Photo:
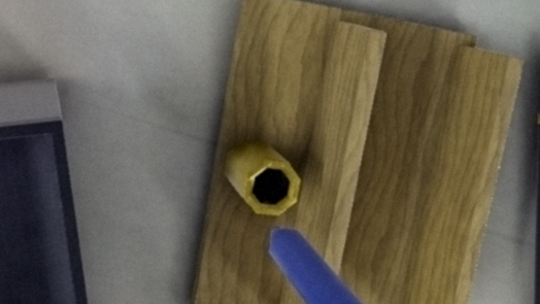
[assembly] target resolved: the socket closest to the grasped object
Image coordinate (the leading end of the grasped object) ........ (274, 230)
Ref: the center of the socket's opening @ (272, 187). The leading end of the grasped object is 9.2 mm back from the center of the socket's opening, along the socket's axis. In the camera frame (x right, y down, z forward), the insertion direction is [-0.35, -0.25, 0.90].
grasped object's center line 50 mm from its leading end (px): (324, 292)
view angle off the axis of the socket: 22°
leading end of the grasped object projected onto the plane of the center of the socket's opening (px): (266, 220)
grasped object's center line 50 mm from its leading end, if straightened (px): (327, 294)

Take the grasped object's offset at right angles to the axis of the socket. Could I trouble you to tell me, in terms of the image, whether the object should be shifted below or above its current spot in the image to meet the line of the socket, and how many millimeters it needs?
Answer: Above, 10.3 mm

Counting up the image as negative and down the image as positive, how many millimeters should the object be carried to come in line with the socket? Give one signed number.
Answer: -10.3 mm

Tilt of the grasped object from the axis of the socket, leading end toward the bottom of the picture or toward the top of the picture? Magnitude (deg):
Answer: down, 1°
